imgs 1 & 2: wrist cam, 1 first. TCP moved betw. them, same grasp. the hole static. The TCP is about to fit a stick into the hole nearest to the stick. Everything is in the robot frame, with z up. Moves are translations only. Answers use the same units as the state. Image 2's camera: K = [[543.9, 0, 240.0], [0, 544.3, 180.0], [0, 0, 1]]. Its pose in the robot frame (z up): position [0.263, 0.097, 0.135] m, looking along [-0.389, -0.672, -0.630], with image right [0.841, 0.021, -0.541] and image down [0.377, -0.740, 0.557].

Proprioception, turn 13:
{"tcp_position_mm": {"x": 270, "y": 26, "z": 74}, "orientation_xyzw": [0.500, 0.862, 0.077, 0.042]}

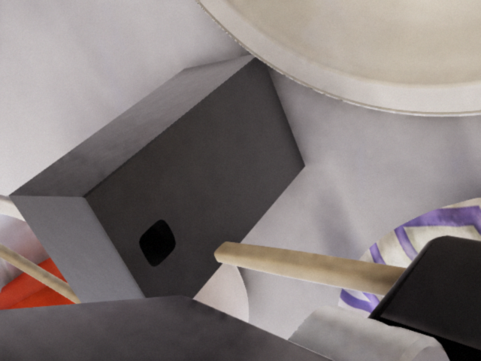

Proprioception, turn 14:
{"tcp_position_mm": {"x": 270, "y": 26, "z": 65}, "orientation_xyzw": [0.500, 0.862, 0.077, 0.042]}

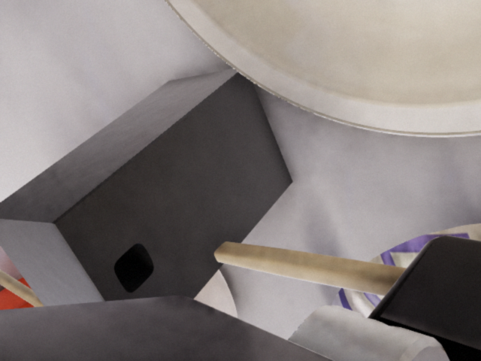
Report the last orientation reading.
[0.500, 0.862, 0.077, 0.042]
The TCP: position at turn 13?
{"x": 270, "y": 26, "z": 74}
